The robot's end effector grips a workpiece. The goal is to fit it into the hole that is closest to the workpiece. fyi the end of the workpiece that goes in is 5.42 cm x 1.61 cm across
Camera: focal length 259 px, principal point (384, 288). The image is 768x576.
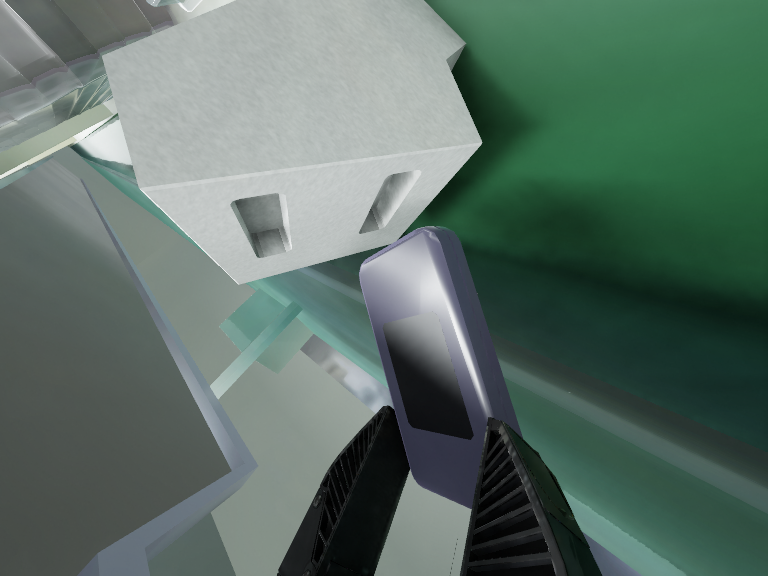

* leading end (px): (398, 244)
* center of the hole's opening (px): (385, 207)
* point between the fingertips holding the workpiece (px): (451, 415)
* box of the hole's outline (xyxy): [357, 168, 424, 234]
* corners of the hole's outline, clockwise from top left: (386, 174), (424, 168), (384, 228), (357, 234)
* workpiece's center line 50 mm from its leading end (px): (429, 352)
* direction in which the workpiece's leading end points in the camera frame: [-0.27, -0.96, 0.11]
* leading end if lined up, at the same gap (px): (399, 246)
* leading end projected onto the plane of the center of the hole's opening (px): (383, 205)
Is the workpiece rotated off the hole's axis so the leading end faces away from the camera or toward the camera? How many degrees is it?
away, 1 degree
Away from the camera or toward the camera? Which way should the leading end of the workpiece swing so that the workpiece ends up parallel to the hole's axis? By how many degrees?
toward, 1 degree
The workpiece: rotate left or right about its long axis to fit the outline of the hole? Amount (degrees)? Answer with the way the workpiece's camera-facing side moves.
left, 21 degrees
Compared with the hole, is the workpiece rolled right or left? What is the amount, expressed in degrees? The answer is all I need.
right, 21 degrees
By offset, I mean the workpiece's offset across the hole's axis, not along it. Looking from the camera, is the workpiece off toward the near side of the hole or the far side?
Near side
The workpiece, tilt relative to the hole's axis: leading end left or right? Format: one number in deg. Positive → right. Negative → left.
5
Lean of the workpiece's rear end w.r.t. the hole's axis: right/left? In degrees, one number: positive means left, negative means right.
5
